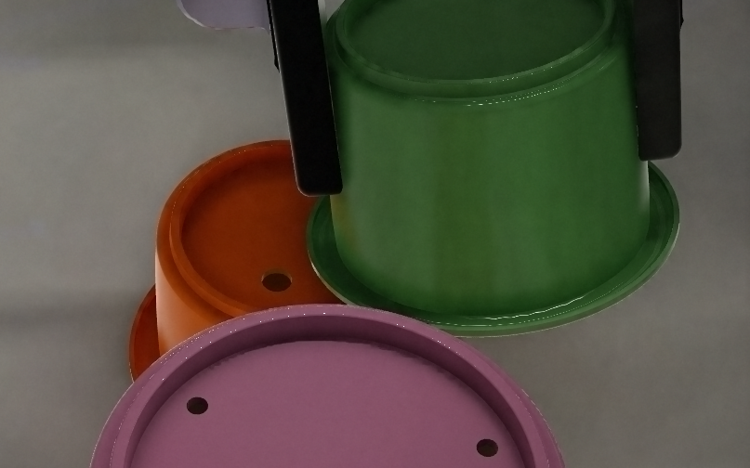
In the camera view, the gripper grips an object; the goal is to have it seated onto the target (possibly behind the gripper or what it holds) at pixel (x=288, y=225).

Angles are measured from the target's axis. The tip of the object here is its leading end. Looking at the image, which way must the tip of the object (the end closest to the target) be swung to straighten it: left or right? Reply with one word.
left
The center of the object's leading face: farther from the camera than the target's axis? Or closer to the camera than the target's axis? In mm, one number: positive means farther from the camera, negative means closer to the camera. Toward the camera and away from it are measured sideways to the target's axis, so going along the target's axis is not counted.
-7.4
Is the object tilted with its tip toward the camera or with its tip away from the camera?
It's tilted 15° with its tip toward the camera.
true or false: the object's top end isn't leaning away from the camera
false
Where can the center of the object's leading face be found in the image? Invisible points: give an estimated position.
[491, 230]
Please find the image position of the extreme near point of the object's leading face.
[481, 342]
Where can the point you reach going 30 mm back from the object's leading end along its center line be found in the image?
[477, 55]
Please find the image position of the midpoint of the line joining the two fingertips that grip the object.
[484, 153]
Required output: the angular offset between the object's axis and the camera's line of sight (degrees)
56°
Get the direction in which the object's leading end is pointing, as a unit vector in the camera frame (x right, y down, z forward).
[0.12, 0.82, 0.55]
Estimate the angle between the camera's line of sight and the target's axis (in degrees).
41°
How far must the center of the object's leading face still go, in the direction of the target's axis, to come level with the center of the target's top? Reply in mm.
11.4 mm
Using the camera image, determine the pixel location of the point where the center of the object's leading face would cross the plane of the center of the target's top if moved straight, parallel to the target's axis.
[485, 279]
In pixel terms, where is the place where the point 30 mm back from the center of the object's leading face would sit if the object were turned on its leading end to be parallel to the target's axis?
[511, 90]
